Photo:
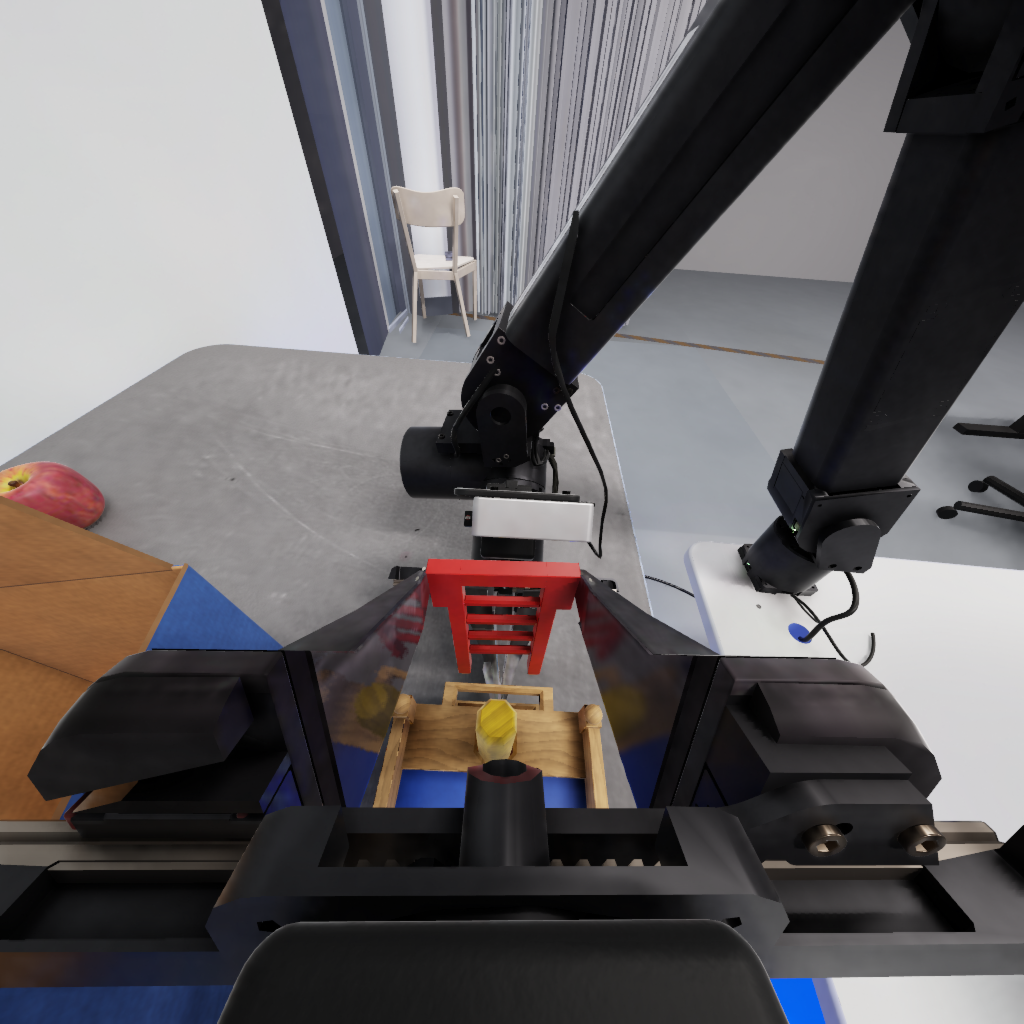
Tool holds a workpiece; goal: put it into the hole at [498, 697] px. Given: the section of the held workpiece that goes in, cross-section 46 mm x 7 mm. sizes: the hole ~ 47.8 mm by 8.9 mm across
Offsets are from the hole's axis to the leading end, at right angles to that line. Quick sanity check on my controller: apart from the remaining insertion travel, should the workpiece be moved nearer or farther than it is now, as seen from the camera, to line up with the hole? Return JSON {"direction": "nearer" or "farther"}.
{"direction": "nearer"}
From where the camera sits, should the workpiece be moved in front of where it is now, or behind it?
in front
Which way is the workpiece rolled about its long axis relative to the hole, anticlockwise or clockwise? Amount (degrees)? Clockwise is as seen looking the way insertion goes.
anticlockwise, 2°
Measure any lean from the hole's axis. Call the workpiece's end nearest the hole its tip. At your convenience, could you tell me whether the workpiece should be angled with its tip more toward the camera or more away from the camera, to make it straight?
Away
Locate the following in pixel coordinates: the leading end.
(499, 670)
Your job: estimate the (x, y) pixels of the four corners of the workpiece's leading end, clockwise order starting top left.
(461, 665), (536, 667), (536, 675), (461, 674)
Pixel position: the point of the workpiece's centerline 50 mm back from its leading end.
(501, 630)
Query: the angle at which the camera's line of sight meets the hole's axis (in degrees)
14°
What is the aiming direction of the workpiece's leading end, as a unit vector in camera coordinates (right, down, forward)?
[-0.04, 0.71, 0.70]
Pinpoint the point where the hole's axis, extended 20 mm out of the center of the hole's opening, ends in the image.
(499, 687)
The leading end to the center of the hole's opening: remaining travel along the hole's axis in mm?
Unclear from nearly end-on: about 0 to 22 mm. A look from the side would settle it.
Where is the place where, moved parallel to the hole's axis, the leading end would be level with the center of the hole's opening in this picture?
(499, 672)
